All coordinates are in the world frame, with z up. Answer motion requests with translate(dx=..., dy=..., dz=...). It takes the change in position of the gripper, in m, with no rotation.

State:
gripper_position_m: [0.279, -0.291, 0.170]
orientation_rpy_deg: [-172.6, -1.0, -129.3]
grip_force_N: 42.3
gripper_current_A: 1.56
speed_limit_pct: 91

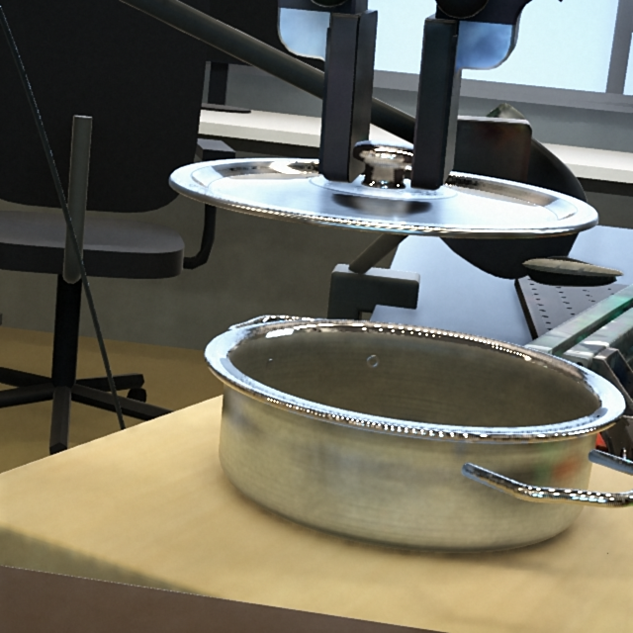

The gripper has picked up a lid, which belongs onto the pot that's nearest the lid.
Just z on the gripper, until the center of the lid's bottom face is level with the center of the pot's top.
translate(dx=0.000, dy=0.000, dz=-0.038)
